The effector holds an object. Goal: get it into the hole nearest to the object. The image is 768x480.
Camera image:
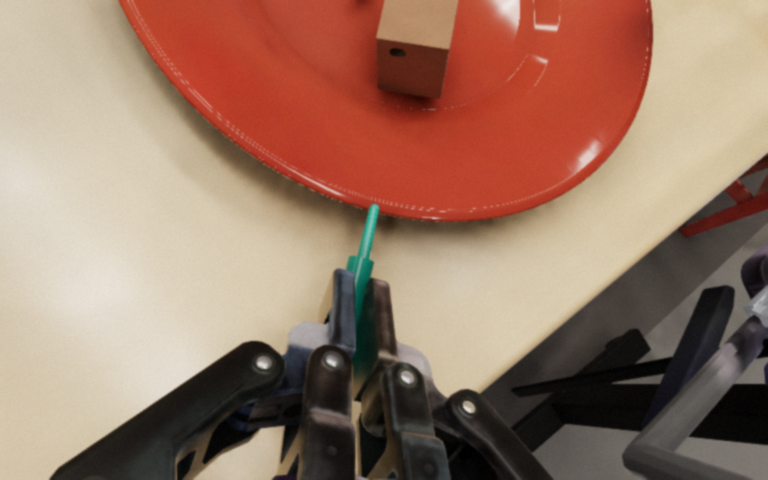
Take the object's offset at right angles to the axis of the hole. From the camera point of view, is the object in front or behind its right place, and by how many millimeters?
Behind, 4 mm

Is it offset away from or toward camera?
Away

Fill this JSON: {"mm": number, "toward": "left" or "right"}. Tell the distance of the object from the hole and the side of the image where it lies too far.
{"mm": 4, "toward": "right"}

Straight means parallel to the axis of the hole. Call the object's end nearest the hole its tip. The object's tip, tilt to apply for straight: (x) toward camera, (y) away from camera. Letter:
y
